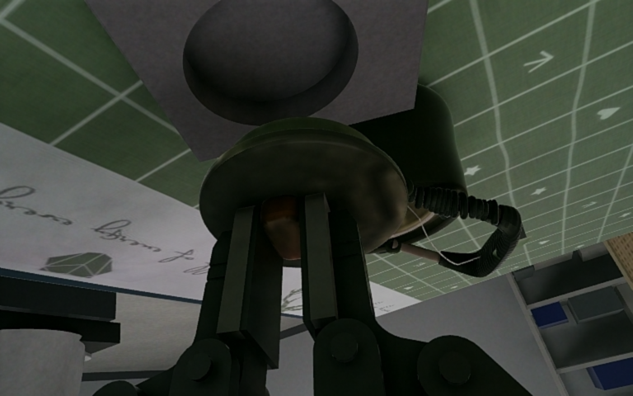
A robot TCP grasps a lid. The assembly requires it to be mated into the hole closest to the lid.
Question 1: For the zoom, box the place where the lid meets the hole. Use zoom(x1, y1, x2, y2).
zoom(120, 0, 480, 360)
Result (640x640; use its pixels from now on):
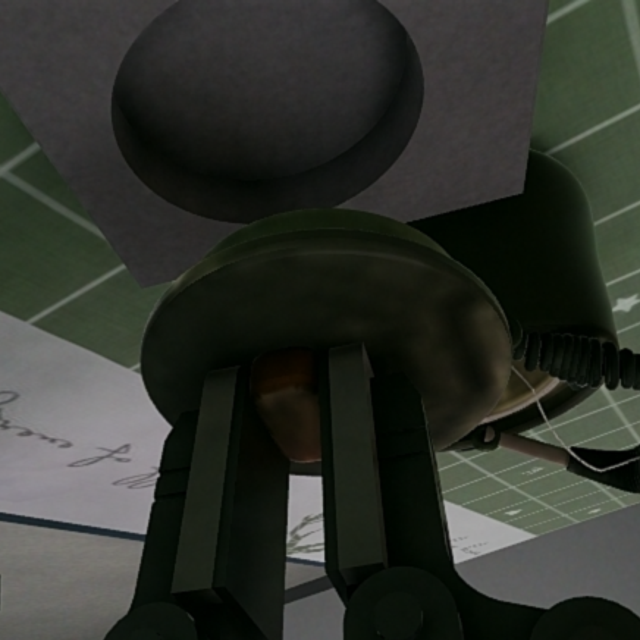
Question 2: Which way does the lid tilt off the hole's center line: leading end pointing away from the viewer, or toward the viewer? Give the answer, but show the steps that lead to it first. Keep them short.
If it were straight, the lid would be seen about 59° from end-on
It's seen about 47° from end-on
Its back end leans 59 - 47 = 12° toward the viewer, so its leading end points away from the viewer
Answer: away
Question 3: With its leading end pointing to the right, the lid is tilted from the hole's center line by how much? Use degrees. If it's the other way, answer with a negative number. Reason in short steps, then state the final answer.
Leading end at [327, 319]
10 mm back along its center line: [328, 364]
If it were straight, that would be at [338, 369]
The difference has a component of 9.0 px to the left
At about 6.03 px/mm, that's 9.0 / 6.03 = 1.5 mm
Its back end leans asin(1.5 / 10) = 9° that way, so its leading end points to the right
Answer: 9
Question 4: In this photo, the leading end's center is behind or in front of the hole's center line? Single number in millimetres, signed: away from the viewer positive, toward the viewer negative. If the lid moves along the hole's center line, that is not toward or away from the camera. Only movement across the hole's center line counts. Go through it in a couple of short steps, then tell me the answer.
Leading end at [327, 319], hole at [273, 121]
Gap along the axis ≈ 43.0 mm
Pushed straight in, it lands at [286, 143]
Its miss has a component of 24.2 px away from the viewer
Scale that way ≈ 3.83 px/mm
Offset = 24.2 / 3.83 = 6.3 mm
Answer: 6.3
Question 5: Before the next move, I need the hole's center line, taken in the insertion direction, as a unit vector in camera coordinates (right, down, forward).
[-0.21, -0.85, 0.48]
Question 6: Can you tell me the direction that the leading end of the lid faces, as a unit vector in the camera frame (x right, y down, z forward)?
[-0.04, -0.76, 0.65]
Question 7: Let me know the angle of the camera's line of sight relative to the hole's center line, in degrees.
43°
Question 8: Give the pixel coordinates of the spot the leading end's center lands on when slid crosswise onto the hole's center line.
[314, 302]
